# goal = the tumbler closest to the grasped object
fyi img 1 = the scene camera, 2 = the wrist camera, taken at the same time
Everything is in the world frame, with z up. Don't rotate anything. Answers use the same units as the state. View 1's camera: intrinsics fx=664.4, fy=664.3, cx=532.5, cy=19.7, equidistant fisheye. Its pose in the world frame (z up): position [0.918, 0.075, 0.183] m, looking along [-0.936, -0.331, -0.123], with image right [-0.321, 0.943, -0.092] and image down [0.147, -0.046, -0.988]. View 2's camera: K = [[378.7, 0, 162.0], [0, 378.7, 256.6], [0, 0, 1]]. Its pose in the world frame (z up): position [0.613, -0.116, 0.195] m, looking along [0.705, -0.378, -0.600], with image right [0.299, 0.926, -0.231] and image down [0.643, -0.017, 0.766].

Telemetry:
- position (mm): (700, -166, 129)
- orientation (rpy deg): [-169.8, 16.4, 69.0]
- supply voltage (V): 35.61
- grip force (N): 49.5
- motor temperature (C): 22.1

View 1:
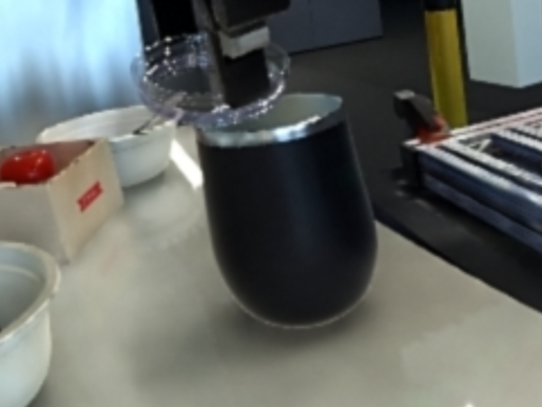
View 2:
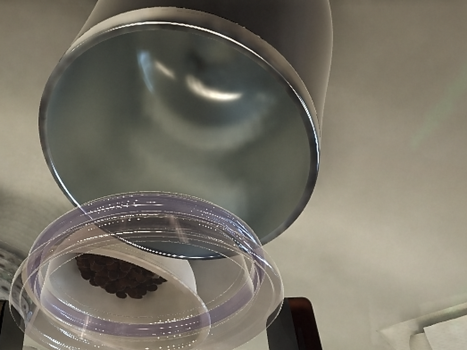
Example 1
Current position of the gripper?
(700, -166, 129)
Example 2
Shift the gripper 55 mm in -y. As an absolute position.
(700, -221, 129)
